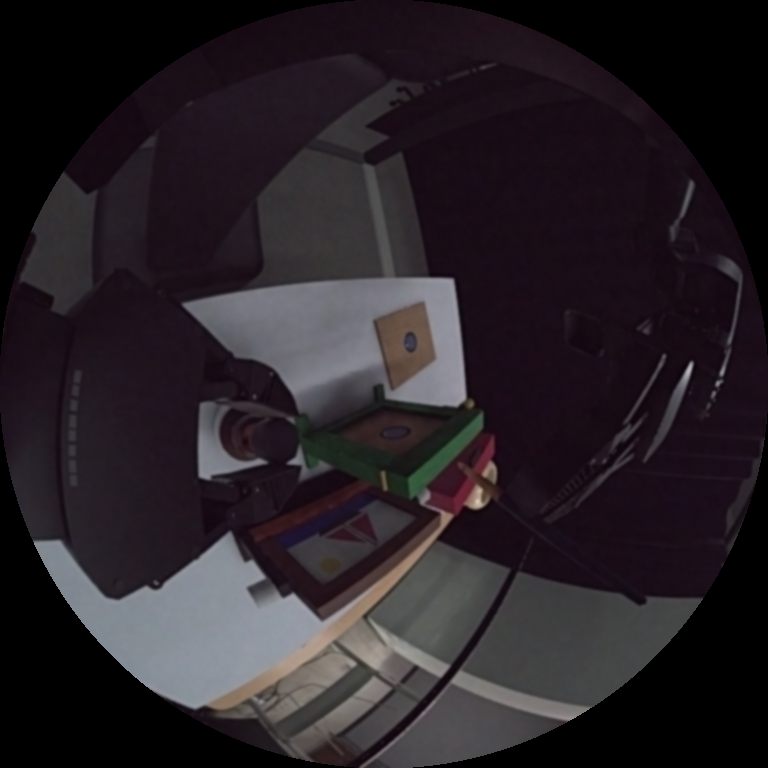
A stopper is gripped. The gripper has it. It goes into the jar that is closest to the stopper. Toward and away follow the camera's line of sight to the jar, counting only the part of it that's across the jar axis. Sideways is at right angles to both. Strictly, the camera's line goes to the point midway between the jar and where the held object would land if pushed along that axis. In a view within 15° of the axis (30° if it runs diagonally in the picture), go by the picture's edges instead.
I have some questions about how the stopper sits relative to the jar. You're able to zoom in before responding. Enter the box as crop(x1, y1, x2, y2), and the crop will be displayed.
crop(200, 390, 300, 490)
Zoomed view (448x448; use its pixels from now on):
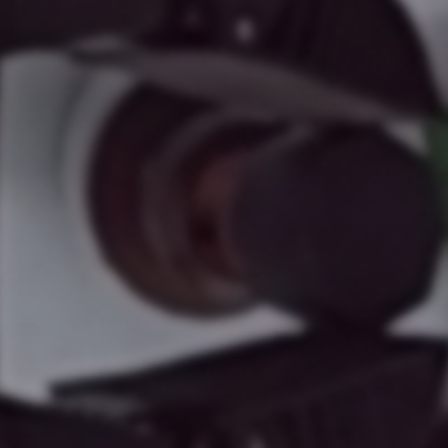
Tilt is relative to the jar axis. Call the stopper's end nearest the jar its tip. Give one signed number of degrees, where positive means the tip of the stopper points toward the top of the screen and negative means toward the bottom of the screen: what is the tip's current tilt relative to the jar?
-20
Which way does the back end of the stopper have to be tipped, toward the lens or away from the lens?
Toward the lens
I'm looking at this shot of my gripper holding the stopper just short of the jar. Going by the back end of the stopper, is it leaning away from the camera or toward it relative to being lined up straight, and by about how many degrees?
Away from the camera, 8°
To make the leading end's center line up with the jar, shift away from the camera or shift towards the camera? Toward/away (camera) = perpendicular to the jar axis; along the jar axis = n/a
Away
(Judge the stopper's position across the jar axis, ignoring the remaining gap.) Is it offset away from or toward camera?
Toward
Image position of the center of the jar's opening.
(252, 214)
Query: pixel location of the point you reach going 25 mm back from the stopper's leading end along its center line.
(361, 228)
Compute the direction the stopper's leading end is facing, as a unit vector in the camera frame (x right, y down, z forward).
[-0.91, 0.13, 0.40]
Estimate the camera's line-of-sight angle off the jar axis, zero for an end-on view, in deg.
25°
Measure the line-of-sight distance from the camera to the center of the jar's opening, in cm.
21.6 cm
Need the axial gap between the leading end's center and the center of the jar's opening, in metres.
0.010 m
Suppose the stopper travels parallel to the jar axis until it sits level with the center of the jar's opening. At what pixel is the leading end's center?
(240, 211)
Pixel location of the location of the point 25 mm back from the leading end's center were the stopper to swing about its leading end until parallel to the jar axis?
(322, 266)
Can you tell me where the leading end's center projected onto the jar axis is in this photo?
(274, 229)
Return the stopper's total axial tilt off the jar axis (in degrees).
21°
